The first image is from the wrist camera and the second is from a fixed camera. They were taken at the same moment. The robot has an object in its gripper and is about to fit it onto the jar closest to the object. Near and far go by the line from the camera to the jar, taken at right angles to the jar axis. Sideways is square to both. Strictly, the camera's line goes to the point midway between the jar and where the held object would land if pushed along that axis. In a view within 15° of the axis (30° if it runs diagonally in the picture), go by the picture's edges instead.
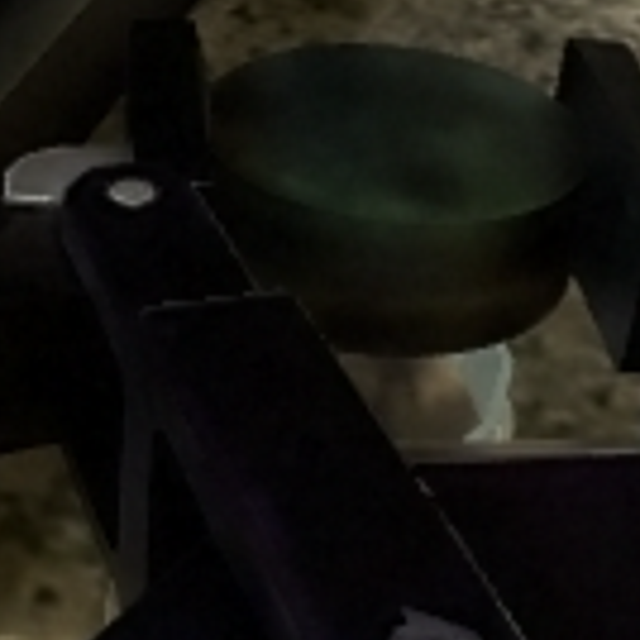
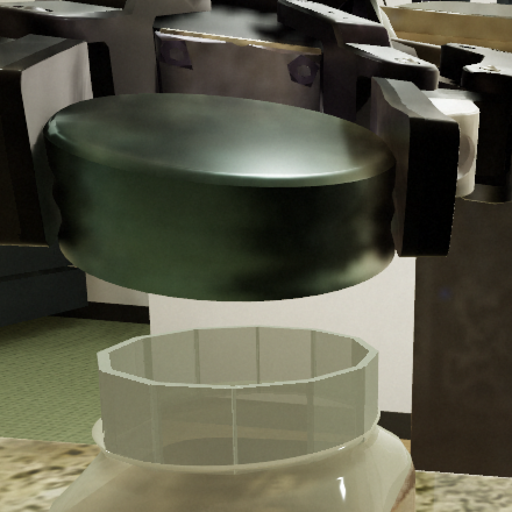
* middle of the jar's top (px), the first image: (353, 351)
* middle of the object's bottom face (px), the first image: (376, 247)
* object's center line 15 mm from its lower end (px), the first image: (391, 126)
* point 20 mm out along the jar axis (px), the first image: (377, 234)
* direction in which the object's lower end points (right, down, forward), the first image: [-0.07, 0.94, 0.35]
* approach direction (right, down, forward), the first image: [-0.08, 0.81, 0.58]
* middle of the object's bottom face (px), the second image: (243, 238)
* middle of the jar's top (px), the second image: (247, 351)
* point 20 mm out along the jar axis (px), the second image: (244, 223)
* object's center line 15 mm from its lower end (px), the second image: (239, 138)
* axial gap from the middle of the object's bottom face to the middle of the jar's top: 17.8 mm
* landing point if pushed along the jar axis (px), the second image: (246, 352)
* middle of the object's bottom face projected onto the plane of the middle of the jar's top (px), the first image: (355, 350)

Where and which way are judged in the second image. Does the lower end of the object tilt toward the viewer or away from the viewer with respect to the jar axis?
away

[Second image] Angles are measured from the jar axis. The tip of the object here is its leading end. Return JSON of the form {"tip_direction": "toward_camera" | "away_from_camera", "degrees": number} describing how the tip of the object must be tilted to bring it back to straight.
{"tip_direction": "toward_camera", "degrees": 15}
